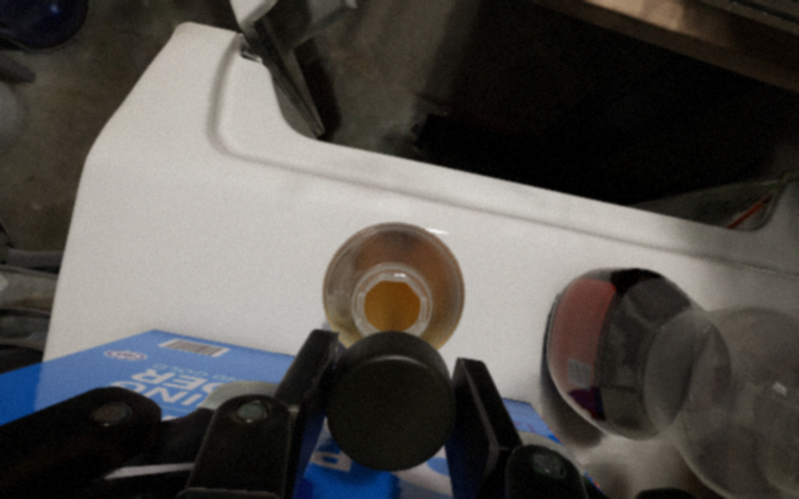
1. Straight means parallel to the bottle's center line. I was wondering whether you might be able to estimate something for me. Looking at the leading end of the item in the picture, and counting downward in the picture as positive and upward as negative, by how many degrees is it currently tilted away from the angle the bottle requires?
-10°
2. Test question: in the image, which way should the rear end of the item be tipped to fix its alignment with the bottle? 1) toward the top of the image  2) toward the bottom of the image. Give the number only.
1
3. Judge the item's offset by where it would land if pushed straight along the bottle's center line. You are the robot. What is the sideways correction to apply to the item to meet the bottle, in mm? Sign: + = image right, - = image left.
-0.6 mm
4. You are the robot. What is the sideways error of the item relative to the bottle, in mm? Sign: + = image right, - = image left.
+0.6 mm
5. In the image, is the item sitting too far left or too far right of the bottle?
Right
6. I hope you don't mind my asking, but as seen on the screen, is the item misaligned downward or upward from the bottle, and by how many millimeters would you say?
Downward, 14.2 mm
